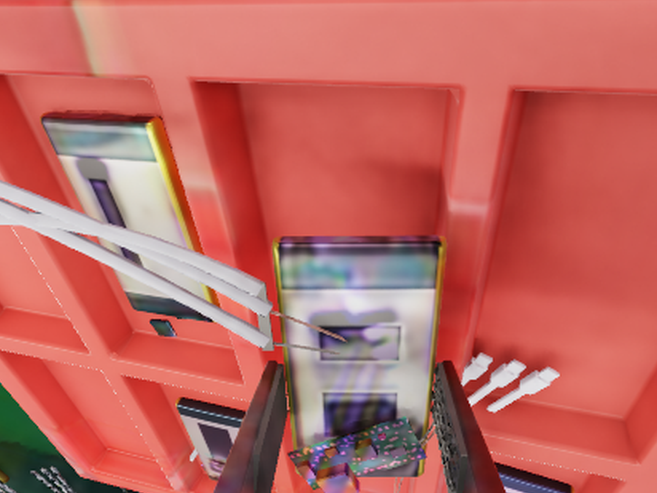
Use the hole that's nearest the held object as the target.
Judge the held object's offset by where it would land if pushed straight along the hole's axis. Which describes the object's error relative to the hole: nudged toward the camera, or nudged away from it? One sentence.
It's nudged away from the camera.
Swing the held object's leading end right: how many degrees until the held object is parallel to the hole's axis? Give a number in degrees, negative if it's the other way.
9.7
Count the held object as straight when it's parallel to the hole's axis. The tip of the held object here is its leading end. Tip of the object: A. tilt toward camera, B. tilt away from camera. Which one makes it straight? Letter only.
A
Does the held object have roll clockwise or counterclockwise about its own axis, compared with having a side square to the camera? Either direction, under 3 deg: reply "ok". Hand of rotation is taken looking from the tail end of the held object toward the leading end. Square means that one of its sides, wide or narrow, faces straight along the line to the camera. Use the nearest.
ok
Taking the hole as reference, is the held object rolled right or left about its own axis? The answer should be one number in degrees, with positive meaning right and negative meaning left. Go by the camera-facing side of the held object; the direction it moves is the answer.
-0.2
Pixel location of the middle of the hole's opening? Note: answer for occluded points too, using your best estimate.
(333, 289)
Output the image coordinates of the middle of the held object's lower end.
(359, 364)
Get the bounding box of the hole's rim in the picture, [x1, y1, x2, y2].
[189, 76, 463, 422]
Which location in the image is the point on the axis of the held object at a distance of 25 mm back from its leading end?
(359, 407)
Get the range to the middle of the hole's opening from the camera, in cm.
20.1 cm
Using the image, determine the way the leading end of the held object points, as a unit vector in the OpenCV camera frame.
[0.03, -0.52, 0.85]
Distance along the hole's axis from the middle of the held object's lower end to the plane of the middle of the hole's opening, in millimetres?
27 mm
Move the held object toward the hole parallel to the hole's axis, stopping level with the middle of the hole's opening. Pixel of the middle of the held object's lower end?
(374, 319)
